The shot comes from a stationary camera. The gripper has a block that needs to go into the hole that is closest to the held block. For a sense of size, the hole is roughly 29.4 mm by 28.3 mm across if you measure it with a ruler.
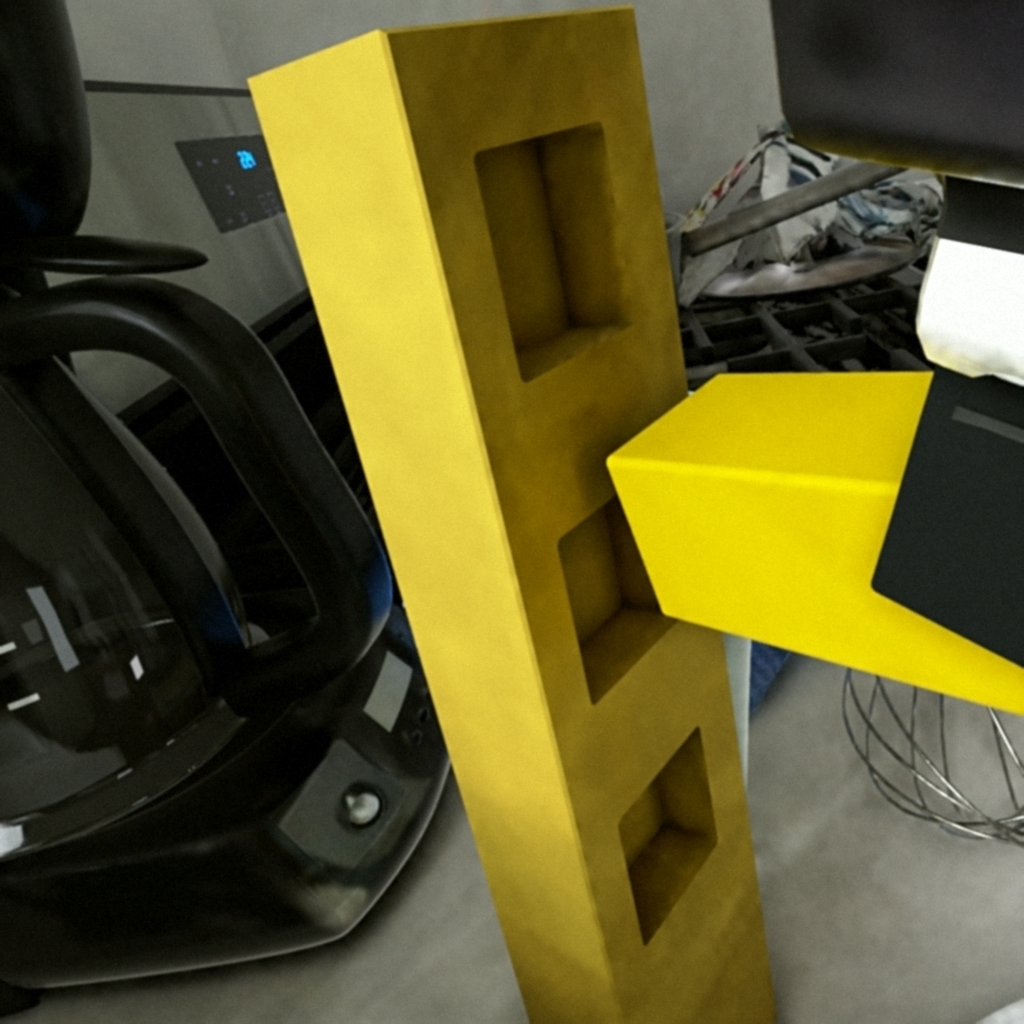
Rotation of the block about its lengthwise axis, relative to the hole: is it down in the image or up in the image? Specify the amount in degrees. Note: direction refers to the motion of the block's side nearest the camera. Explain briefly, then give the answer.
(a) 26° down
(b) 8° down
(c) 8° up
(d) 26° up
Across its leading end, its midline runs from (662, 412) to (715, 568)
Matched to the hole, that would run from (670, 407) to (707, 574)
So it's rolled about 8° down in the image
=> b
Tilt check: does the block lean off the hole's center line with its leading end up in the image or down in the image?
Up
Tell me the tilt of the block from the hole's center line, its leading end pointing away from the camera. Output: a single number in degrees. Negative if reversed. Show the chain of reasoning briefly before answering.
If it were straight, the block would be seen about 61° from end-on
It's seen about 48° from end-on
Its tail end leans 61 - 48 = 13° towards the camera, so its leading end points away from the camera
=> +13
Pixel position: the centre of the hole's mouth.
(625, 582)
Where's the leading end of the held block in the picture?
(689, 493)
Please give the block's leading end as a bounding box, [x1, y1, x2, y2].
[601, 371, 764, 617]
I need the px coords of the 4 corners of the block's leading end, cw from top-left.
(601, 458), (717, 371), (764, 523), (661, 617)
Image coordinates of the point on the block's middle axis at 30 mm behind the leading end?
(868, 517)
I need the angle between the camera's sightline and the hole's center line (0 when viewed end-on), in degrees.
58°
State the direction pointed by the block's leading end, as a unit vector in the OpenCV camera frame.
[-0.59, -0.11, 0.80]
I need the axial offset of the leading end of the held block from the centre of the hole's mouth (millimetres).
9.5 mm
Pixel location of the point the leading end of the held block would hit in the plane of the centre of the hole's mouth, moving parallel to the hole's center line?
(637, 488)
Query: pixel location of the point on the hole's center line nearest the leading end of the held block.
(677, 592)
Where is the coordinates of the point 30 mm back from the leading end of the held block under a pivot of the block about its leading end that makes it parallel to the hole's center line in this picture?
(892, 513)
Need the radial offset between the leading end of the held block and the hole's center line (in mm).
15.2 mm
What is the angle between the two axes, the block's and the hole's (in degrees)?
13°
